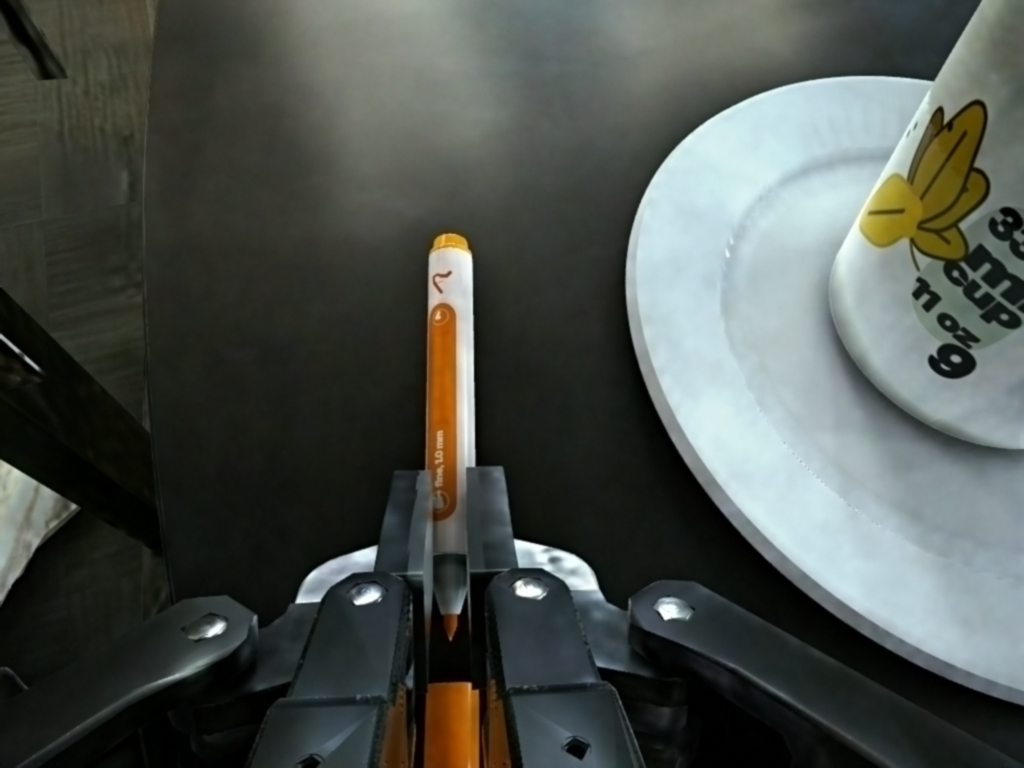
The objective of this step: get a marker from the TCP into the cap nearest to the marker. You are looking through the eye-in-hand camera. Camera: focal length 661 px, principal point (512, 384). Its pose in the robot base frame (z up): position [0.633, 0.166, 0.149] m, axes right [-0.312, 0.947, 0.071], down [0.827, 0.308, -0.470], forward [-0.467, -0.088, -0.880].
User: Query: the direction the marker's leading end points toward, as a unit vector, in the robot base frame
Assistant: [0.93, 0.35, -0.09]
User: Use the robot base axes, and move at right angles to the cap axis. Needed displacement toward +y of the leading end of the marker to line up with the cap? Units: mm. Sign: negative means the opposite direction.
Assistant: 0
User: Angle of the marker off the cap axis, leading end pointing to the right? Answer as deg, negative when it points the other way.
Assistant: +1
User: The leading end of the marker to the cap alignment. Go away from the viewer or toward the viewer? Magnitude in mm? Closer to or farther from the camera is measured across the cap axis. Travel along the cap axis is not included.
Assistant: Hard to tell from this view: somewhere between 0 mm and 12 mm away. A closer look or another angle would help.
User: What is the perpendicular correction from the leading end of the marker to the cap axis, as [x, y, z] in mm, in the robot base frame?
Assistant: [-0.2, 0.4, -7.6]
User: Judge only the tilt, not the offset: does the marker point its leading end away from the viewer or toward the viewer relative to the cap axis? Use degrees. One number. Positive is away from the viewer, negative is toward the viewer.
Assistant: +5
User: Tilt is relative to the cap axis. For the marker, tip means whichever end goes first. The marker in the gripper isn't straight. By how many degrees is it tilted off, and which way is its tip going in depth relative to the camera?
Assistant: 5°, tip away from the camera
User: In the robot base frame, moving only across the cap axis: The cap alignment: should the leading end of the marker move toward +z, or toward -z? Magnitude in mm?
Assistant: Unclear from this view: somewhere between 18 mm -z and 6 mm -z. A closer look or another angle would help.
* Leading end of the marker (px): (450, 641)
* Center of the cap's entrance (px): (452, 684)
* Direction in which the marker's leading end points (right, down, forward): [0.04, 0.92, -0.38]
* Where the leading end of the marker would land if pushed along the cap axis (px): (449, 681)
